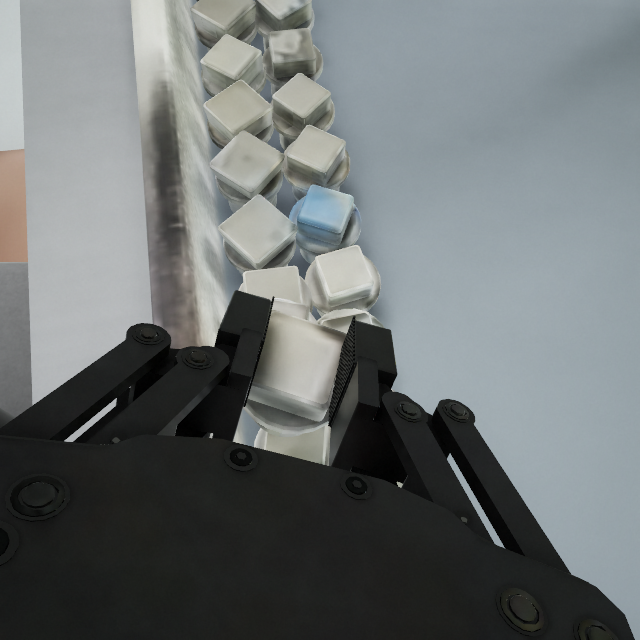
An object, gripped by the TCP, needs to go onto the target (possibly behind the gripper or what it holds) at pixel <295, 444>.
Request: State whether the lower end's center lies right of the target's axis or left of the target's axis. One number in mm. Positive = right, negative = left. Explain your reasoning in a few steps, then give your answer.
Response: Lower end at (285, 401), target at (295, 444)
Gap along the axis ≈ 29.3 mm
Pushed straight on, it lands at (288, 428)
Its miss has a component of 7.7 px left
Scale that way ≈ 3.32 px/mm
Offset = 7.7 / 3.32 = 2.3 mm
Answer: -2.3
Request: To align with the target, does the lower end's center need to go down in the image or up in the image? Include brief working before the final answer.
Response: Lower end at (285, 401), target at (295, 444)
Gap along the axis ≈ 29.3 mm
Pushed straight on, it lands at (288, 428)
Its miss has a component of 15.9 px up in the image
Scale that way ≈ 3.3 px/mm
Offset = 15.9 / 3.3 = 4.8 mm
Answer: Down
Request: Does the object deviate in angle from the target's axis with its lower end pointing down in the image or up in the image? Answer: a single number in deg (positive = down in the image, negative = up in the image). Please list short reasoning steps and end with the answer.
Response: Lower end at (285, 401)
20 mm back along its center line: (294, 371)
If it were straight, that would be at (282, 377)
The difference has a component of 6.8 px up in the image
At about 4.15 px/mm, that's 6.8 / 4.15 = 1.6 mm
Its rear end leans asin(1.6 / 20) = 5° that way, so its lower end points down in the image
Answer: 5
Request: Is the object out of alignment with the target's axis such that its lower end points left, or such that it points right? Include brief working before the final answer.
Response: Lower end at (285, 401)
20 mm back along its center line: (294, 371)
If it were straight, that would be at (282, 377)
The difference has a component of 11.2 px right
At about 4.35 px/mm, that's 11.2 / 4.35 = 2.6 mm
Its rear end leans asin(2.6 / 20) = 7° that way, so its lower end points left
Answer: Left
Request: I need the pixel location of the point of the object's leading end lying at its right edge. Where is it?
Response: (322, 403)
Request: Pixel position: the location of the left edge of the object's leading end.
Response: (247, 399)
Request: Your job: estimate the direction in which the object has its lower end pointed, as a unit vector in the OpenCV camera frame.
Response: [-0.15, 0.47, 0.87]
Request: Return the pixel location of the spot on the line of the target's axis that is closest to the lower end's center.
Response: (294, 420)
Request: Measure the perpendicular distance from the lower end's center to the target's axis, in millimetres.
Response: 5.4 mm
